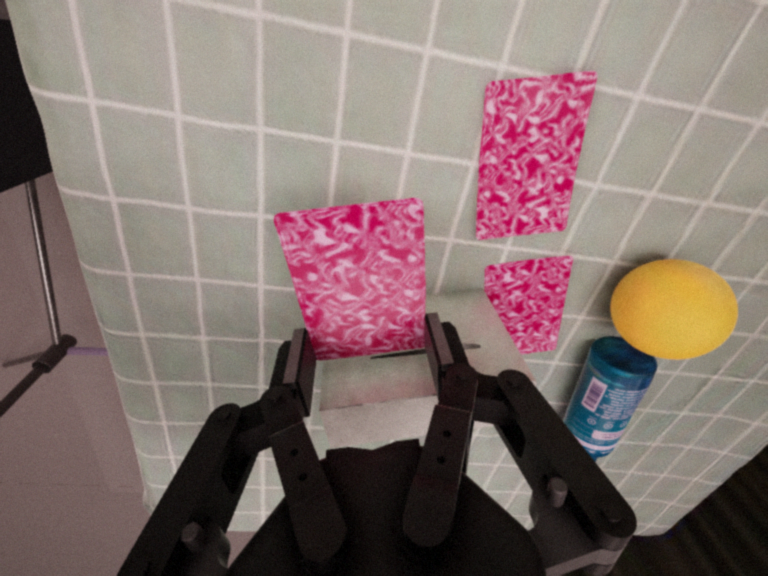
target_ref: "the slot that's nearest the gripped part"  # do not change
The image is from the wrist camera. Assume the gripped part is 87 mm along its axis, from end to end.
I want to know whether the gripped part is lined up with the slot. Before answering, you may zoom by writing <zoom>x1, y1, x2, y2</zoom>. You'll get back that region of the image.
<zoom>260, 150, 630, 520</zoom>
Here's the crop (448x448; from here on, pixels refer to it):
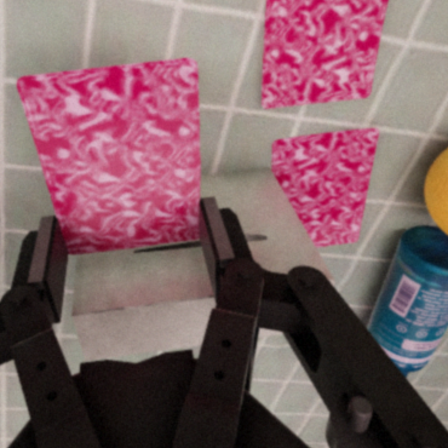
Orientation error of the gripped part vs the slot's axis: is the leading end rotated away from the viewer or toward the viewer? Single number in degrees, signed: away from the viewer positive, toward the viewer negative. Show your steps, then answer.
If it were straight, the gripped part would be seen about 46° from end-on
It's seen about 39° from end-on
Its tail end leans 46 - 39 = 7° toward the viewer, so its leading end points away from the viewer
=> 7
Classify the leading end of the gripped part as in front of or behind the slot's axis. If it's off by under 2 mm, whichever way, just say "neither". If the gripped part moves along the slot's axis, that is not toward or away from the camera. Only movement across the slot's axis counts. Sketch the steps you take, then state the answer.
Leading end at (134, 247), slot at (199, 242)
Gap along the axis ≈ 11.7 mm
Pushed straight in, it lands at (137, 266)
Its miss has a component of 18.4 px toward the viewer
Scale that way ≈ 1.58 px/mm
Offset = 18.4 / 1.58 = 11.6 mm
=> in front
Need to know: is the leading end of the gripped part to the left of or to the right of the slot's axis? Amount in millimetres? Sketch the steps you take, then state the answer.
Leading end at (134, 247), slot at (199, 242)
Gap along the axis ≈ 11.7 mm
Pushed straight in, it lands at (137, 266)
Its miss has a component of 64.1 px to the left
Scale that way ≈ 2.19 px/mm
Offset = 64.1 / 2.19 = 29.3 mm
=> left, 29.3 mm
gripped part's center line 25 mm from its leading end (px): (128, 207)
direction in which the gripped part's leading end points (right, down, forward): [0.07, 0.75, 0.65]
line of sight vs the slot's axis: 46 degrees
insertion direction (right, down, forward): [0.09, 0.83, 0.55]
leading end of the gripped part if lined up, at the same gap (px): (199, 223)
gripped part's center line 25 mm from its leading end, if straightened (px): (127, 202)
